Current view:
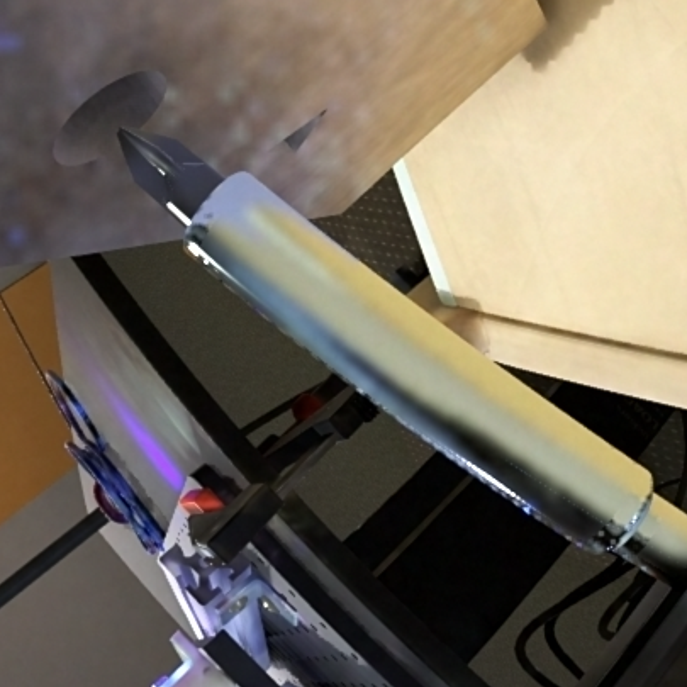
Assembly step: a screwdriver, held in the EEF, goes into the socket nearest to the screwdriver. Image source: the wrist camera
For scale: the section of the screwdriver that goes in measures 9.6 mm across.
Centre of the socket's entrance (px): (110, 119)

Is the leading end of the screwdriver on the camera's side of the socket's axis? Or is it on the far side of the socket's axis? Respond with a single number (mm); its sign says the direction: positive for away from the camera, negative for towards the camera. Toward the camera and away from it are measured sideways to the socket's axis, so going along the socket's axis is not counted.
0
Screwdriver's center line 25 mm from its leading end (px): (315, 292)

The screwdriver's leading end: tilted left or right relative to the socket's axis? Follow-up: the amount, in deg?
12° left

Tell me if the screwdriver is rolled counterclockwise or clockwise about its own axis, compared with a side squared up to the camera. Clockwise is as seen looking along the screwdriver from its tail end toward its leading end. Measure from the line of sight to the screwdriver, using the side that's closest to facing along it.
Counterclockwise
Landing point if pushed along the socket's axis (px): (111, 117)
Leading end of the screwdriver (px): (120, 129)
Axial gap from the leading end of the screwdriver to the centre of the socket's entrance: 2 mm
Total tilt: 12°
